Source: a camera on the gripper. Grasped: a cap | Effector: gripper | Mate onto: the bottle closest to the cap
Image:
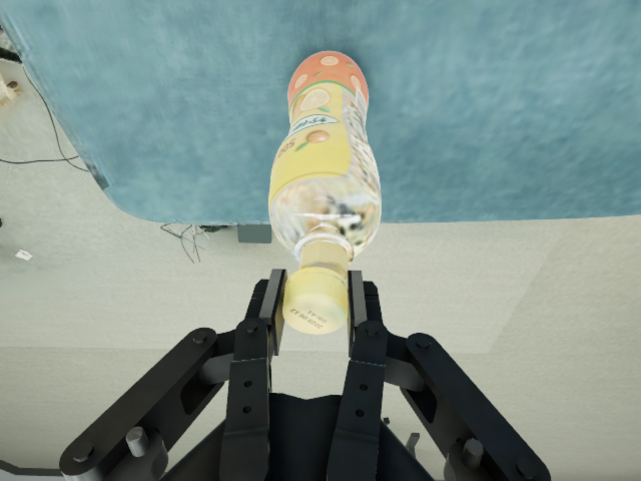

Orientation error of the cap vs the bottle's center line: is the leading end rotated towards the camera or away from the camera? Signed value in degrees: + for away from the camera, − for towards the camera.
+4
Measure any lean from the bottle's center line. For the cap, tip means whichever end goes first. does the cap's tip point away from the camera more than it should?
yes
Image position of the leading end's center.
(316, 288)
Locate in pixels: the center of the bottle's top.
(323, 276)
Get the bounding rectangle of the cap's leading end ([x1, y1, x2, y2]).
[285, 266, 348, 308]
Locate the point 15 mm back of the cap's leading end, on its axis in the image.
(315, 313)
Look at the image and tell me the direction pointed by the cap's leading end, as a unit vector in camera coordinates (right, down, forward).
[0.04, -0.67, 0.74]
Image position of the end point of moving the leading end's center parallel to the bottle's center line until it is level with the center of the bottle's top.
(317, 276)
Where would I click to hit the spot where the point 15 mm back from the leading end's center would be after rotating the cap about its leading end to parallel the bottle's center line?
(315, 315)
